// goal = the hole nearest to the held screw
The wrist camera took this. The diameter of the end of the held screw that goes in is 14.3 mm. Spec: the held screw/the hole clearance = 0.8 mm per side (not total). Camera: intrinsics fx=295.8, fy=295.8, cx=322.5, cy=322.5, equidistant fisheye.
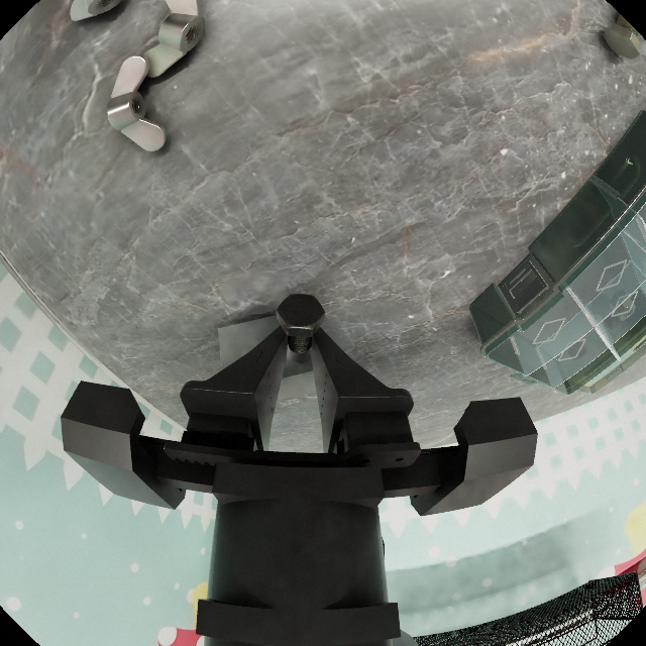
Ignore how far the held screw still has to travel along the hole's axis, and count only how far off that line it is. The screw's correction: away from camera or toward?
Away from the camera.
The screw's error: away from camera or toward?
Toward the camera.
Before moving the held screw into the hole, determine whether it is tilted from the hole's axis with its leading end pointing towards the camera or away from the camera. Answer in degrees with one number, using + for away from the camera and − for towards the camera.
8
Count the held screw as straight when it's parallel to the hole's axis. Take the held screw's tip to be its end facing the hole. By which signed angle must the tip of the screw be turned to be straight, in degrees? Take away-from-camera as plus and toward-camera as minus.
-8°
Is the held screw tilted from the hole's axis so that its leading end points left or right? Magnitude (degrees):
left, 4°
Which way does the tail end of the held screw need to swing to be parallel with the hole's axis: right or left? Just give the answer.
left
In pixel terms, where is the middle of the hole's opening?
[301, 353]
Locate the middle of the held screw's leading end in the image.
[299, 344]
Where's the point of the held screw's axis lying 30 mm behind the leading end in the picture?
[300, 314]
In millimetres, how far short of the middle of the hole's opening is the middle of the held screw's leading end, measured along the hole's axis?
19 mm
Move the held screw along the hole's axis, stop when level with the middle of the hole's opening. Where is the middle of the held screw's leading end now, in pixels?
[301, 363]
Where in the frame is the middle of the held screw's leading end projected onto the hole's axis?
[299, 334]
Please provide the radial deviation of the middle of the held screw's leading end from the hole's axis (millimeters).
8 mm
